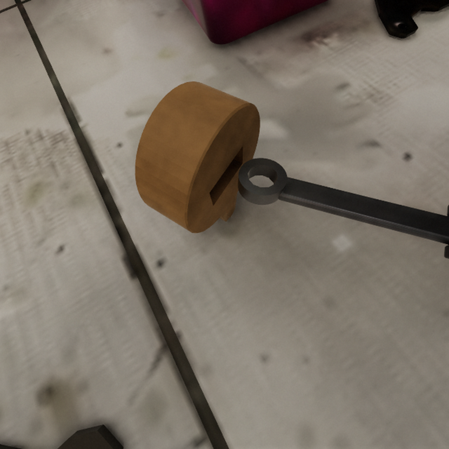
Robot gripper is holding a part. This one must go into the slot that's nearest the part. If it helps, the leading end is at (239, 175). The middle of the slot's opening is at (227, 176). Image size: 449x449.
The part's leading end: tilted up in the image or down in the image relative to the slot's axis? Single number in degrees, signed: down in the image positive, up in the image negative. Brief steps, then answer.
Leading end at (239, 175)
50 mm back along its center line: (379, 209)
If it were straight, that would be at (370, 241)
The difference has a component of 34.8 px up in the image
At about 3.17 px/mm, that's 34.8 / 3.17 = 11.0 mm
Its rear end leans asin(11.0 / 50) = 13° that way, so its leading end points down in the image
Answer: +13
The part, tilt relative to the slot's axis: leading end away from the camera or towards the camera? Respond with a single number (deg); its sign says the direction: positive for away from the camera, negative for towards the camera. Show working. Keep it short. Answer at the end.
If it were straight, the part would be seen about 74° from end-on
It's seen about 81° from end-on
Its rear end leans 81 - 74 = 7° away from the camera, so its leading end points towards the camera
Answer: -7
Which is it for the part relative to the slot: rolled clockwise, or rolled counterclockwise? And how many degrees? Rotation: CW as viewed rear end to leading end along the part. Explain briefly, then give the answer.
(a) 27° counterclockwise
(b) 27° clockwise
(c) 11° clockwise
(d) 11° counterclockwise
Across its leading end, its midline runs from (235, 184) to (242, 166)
Matched to the slot, that would run from (235, 186) to (242, 164)
So it's rolled about 11° clockwise
Answer: c
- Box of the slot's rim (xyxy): [209, 145, 243, 205]
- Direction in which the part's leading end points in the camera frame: [-0.95, -0.27, 0.16]
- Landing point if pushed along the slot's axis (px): (230, 170)
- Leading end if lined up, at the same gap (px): (236, 181)
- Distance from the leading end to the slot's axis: 2.5 mm
